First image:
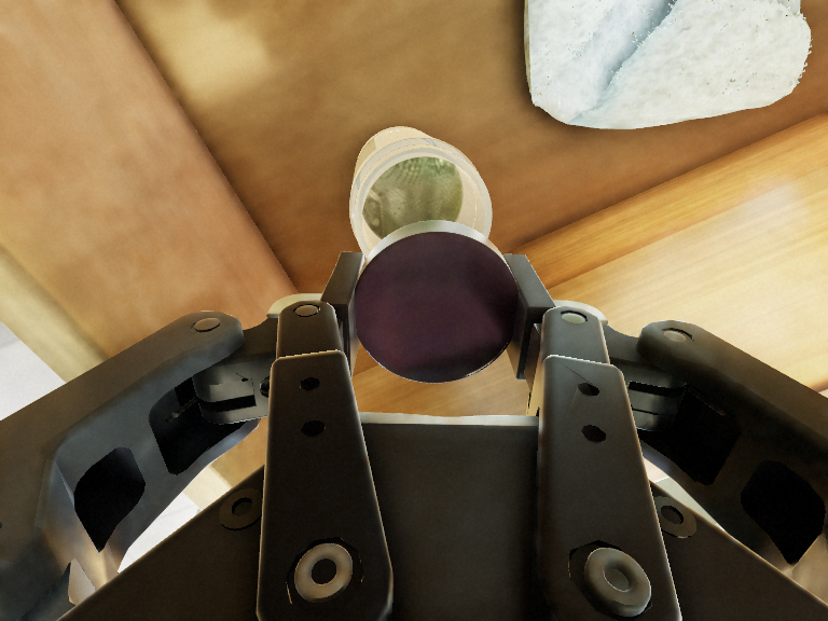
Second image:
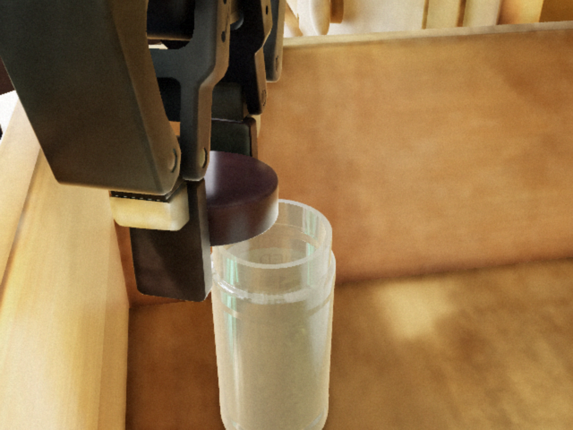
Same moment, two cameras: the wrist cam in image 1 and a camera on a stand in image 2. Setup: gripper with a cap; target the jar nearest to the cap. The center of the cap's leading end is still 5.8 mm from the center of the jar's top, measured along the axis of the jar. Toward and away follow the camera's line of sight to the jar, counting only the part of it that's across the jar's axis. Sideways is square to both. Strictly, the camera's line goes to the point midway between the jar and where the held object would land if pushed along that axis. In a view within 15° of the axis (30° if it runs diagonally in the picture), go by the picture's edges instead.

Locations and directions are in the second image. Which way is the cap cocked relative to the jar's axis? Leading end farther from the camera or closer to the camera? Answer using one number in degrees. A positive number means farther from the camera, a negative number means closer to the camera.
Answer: -6

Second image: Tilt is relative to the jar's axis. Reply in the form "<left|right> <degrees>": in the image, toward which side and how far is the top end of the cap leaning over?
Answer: right 3

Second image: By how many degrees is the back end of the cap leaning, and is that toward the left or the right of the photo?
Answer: 3°, toward the right.

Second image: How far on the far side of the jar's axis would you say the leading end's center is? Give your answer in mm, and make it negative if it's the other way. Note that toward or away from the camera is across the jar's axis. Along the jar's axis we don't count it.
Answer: 4

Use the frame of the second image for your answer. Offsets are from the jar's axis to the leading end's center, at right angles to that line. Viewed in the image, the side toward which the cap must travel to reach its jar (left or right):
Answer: Right

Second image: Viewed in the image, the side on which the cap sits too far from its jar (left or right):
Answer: Left
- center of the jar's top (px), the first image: (424, 222)
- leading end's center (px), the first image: (434, 296)
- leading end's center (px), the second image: (208, 211)
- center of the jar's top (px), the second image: (271, 230)
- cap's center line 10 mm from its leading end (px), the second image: (207, 183)
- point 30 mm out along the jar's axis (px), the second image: (269, 147)
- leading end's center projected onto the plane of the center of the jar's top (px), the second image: (209, 226)
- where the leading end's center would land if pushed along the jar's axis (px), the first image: (431, 288)

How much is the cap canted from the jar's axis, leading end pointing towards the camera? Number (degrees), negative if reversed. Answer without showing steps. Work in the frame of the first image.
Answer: -3

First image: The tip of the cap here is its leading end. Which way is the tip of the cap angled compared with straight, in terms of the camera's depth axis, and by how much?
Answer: Away from the camera, 3°
